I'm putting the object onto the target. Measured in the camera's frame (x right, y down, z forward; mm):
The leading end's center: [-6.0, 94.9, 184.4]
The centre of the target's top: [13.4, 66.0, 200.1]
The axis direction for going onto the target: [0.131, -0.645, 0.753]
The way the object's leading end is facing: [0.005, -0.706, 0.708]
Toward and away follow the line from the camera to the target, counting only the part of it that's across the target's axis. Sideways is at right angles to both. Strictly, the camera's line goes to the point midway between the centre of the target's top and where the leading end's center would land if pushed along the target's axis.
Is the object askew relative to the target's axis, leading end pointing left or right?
Left

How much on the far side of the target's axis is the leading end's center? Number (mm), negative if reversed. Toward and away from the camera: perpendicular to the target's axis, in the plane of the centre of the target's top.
12.4

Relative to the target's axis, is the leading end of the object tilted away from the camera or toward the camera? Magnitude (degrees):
4.0° toward

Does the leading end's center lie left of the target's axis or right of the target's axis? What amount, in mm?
14.7 mm left
